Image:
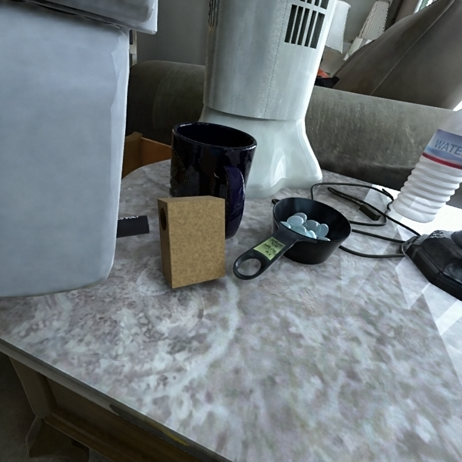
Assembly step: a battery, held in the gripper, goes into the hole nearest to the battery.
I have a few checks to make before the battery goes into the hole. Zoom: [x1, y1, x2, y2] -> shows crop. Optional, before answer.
[80, 190, 180, 290]
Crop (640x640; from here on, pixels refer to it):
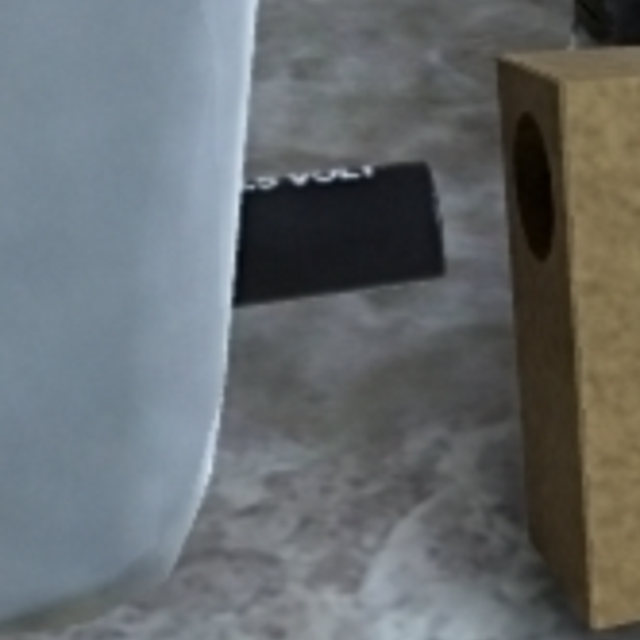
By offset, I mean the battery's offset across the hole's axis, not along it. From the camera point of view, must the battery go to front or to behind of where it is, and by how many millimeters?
To front, 5 mm
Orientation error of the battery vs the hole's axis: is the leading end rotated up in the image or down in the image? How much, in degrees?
2° up
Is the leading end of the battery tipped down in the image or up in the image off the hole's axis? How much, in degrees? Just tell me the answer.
2° up
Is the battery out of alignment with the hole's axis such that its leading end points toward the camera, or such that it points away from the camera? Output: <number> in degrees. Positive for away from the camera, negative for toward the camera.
-7
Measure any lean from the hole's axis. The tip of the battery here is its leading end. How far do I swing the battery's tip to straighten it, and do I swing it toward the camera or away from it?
7°, away from the camera
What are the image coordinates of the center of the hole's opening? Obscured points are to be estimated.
(533, 187)
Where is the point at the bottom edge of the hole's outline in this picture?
(541, 262)
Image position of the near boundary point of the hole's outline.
(552, 184)
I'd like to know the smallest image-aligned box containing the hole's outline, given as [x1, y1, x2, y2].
[513, 111, 553, 262]
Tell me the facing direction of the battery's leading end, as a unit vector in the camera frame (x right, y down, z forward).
[0.92, -0.14, 0.36]
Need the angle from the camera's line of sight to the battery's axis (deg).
87
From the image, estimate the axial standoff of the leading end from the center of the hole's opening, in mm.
10
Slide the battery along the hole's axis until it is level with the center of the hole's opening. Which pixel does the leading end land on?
(525, 210)
